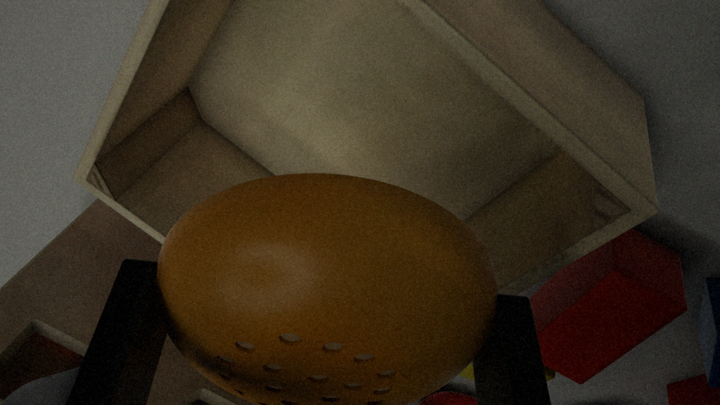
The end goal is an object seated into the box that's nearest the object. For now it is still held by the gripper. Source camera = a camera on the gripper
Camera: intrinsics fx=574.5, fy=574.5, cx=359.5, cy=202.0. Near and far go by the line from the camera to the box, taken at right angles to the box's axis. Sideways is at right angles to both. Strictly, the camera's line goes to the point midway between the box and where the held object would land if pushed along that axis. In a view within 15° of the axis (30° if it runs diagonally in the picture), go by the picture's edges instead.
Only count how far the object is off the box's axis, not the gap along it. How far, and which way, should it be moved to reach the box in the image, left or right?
15.8 mm left

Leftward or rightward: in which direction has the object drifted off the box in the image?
Rightward

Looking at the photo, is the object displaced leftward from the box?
No

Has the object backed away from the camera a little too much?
No

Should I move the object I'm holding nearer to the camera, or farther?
I should move it farther.

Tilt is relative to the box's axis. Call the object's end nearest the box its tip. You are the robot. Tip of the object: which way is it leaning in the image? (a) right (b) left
b

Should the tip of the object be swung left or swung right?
It should be swung right.

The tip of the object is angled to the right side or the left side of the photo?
It is angled to the left side.
